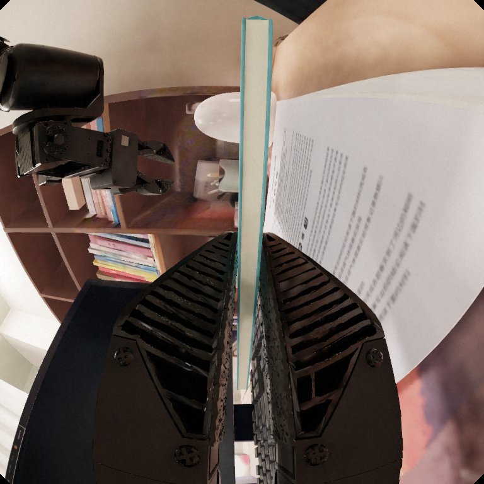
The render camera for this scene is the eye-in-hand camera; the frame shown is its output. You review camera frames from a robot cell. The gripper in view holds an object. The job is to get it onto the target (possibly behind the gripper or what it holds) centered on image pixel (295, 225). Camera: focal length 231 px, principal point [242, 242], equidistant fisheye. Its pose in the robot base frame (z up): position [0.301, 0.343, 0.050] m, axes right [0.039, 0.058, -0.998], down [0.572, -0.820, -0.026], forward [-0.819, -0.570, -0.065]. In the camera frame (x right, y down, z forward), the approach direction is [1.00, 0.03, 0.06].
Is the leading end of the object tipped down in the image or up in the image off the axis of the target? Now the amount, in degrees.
up, 1 degree
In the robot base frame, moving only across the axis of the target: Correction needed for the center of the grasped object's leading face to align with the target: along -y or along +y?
-y
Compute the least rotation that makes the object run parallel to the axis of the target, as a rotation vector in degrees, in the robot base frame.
[-2, 3, 0]
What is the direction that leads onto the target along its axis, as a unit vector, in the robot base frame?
[0.00, 0.00, -1.00]
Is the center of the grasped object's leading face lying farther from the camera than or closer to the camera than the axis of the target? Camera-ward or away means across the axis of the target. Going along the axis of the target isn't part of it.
closer
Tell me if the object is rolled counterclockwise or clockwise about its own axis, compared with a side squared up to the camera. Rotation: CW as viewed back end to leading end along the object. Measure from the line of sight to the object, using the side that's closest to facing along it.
clockwise
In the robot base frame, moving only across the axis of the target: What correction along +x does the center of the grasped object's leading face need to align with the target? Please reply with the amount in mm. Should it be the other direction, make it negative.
-11.0
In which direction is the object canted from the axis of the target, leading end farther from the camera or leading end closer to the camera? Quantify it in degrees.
closer, 3 degrees
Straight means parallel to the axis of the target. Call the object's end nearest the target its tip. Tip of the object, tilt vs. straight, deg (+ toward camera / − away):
3°
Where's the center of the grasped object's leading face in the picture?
[249, 187]
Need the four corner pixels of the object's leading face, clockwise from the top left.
[273, 14], [247, 391], [245, 215], [249, 89]
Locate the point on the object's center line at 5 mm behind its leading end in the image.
[242, 187]
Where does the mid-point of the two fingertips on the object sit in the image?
[248, 238]
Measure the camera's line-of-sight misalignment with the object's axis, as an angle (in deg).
88 degrees
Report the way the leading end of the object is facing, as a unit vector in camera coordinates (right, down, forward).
[1.00, 0.02, 0.00]
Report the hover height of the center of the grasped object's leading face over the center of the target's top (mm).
43.0 mm
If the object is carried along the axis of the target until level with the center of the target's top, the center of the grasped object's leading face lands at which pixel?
[306, 191]
